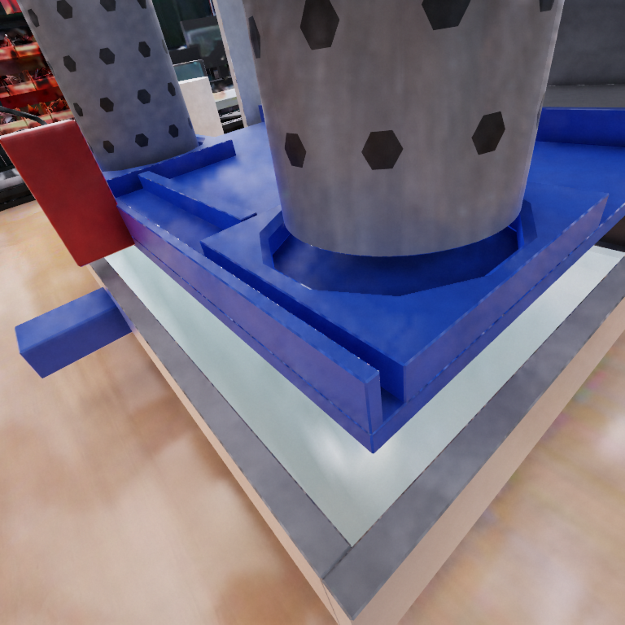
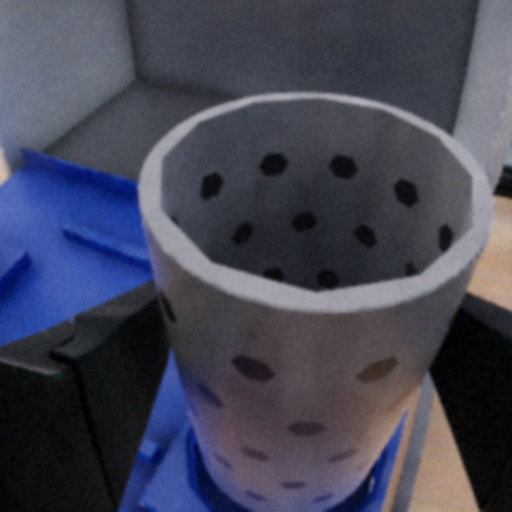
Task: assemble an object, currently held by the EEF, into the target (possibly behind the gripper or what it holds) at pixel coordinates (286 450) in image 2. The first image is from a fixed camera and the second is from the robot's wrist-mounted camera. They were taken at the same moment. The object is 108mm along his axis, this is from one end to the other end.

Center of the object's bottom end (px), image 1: (394, 203)
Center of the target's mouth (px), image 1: (386, 219)
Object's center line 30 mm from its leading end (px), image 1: (394, 64)
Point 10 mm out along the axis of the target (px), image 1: (385, 180)
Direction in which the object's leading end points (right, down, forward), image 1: [0.13, 0.80, 0.59]
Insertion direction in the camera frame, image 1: [0.16, 0.78, 0.60]
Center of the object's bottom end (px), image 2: (288, 436)
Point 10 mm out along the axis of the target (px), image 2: (287, 440)
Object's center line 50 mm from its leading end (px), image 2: (298, 361)
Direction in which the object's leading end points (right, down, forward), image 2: [0.00, 0.85, 0.53]
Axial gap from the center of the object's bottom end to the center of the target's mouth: 2.6 mm
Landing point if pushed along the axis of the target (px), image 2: (288, 438)
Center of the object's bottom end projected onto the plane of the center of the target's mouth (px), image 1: (394, 212)
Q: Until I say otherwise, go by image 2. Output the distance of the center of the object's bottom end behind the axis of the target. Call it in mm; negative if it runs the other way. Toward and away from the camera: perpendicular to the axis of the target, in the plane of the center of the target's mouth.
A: +4.2
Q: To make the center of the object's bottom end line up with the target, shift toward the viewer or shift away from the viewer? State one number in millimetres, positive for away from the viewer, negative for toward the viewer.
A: -4.2
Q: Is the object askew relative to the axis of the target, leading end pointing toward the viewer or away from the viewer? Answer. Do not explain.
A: Toward
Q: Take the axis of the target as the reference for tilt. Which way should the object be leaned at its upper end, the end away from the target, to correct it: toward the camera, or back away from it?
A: Toward the camera
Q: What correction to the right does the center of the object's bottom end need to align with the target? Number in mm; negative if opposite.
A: -0.2
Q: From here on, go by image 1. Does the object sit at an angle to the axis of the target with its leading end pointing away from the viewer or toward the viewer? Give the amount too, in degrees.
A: Toward, 1°
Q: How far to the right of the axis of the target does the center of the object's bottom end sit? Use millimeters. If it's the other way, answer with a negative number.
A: +2.1
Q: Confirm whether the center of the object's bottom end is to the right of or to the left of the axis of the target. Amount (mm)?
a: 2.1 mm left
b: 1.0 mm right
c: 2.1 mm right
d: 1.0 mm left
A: c
